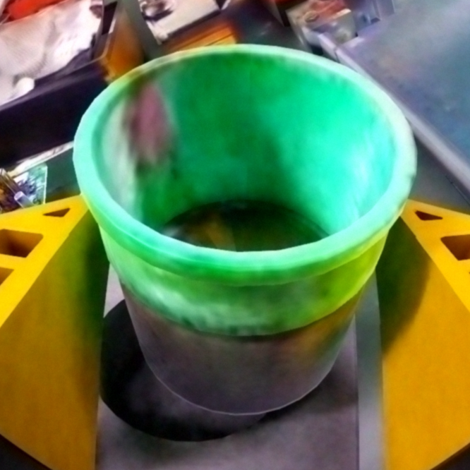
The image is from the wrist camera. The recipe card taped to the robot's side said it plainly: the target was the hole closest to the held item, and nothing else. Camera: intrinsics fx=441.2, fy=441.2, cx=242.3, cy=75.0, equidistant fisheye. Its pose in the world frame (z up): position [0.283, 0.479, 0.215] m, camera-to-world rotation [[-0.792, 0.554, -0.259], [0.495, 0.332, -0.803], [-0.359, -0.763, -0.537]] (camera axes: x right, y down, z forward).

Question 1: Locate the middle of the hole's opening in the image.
[189, 351]
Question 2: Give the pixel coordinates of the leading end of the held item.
[240, 321]
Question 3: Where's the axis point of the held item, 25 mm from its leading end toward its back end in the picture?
[241, 275]
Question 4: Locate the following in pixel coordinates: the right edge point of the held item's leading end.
[340, 313]
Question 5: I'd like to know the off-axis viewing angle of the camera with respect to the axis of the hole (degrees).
32.7
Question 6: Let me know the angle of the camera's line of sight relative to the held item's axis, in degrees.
26.4
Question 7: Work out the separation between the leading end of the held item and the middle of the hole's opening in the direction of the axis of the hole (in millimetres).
10.3
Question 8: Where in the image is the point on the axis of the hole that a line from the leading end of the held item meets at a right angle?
[187, 332]
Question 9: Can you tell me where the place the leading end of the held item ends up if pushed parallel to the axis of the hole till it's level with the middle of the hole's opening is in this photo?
[239, 340]
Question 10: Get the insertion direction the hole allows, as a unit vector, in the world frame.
[0.44, 0.00, -0.90]
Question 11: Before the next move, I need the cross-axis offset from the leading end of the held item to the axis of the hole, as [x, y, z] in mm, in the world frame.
[13.1, -3.0, 6.5]
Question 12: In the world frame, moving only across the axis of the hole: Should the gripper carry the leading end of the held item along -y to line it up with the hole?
yes
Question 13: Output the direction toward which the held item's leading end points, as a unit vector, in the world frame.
[0.35, -0.15, -0.93]
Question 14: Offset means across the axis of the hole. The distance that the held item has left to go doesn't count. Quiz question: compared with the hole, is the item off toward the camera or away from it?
Away from it
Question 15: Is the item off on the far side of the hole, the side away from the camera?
Yes
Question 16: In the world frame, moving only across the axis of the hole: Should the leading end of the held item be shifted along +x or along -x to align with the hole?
+x
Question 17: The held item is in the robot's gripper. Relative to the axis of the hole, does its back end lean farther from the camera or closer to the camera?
closer
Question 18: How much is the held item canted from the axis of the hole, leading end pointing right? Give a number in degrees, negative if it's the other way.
1.3
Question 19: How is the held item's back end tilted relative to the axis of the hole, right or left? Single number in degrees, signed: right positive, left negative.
-1.3
